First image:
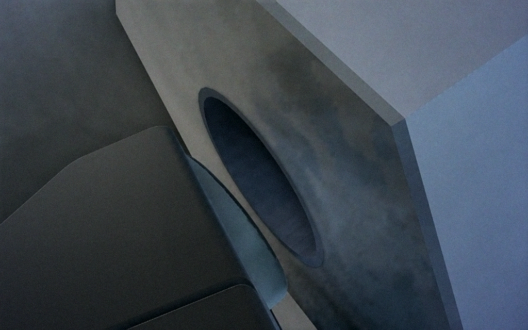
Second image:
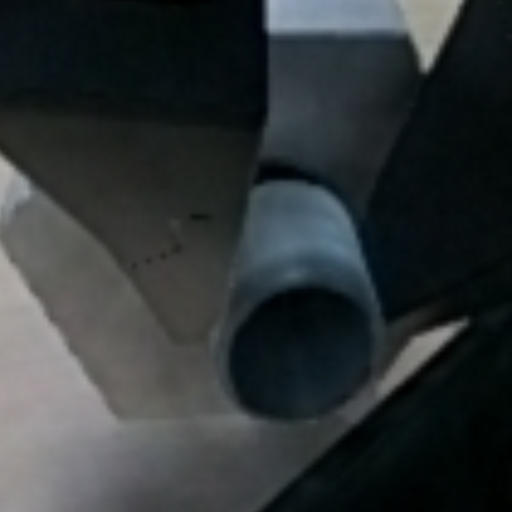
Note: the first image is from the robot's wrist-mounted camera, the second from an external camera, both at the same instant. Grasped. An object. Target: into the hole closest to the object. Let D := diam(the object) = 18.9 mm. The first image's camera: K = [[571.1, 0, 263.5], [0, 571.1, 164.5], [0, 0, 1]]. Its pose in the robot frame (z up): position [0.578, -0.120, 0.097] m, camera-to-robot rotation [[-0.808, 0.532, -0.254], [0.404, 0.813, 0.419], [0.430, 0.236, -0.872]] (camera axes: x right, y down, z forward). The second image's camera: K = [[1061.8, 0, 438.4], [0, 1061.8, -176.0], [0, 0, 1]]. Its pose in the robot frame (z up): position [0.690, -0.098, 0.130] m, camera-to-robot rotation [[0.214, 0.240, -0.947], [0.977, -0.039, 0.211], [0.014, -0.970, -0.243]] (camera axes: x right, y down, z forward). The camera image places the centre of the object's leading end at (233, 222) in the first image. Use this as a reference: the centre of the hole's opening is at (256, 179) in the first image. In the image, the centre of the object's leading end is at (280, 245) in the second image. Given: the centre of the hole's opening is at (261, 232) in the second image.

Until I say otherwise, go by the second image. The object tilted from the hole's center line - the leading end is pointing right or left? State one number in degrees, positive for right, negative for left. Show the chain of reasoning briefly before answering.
Leading end at (280, 245)
20 mm back along its center line: (300, 345)
If it were straight, that would be at (293, 355)
The difference has a component of 8.3 px right
At about 9.12 px/mm, that's 8.3 / 9.12 = 0.9 mm
Its tail end leans asin(0.9 / 20) = 3° that way, so its leading end points left
=> -3
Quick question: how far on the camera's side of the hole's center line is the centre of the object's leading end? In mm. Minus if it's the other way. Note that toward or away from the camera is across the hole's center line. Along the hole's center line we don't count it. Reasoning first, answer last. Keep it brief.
The second image: leading end at (280, 245), hole at (261, 232)
The first image: leading end at (233, 222), hole at (256, 179)
Let g be the gap along the axis, d the offset away from the second image's camera, and s the offset to the right in the second image
s ≈ 2.3 mm
In the second image it looks 1.9 mm out along the axis: 0.57 g + 0.82 d - 0.01 s = 1.9
In the first image it looks 4.6 mm out along the axis: 0.97 g + 0.21 d + 0.09 s = 4.6
Solving: g = 4.7 mm, d = -0.9 mm
=> 0.9
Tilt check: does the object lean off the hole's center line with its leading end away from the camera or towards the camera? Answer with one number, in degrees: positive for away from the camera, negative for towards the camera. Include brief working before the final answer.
If it were straight, the object would be seen about 36° from end-on
It's seen about 33° from end-on
Its tail end leans 36 - 33 = 3° towards the camera, so its leading end points away from the camera
=> 3
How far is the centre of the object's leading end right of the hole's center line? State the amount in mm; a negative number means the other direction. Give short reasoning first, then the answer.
Leading end at (280, 245), hole at (261, 232)
Gap along the axis ≈ 4.8 mm
Pushed straight in, it lands at (277, 223)
Its miss has a component of 17.3 px right
Scale that way ≈ 7.63 px/mm
Offset = 17.3 / 7.63 = 2.3 mm
=> 2.3
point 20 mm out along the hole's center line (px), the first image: (96, 285)
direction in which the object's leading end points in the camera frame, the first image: [0.76, -0.58, 0.28]
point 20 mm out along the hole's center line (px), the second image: (270, 336)
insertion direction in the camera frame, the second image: [-0.21, -0.24, 0.95]
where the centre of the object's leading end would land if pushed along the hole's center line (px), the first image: (269, 198)
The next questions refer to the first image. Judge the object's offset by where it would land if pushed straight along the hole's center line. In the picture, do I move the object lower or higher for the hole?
Move it higher in the picture.
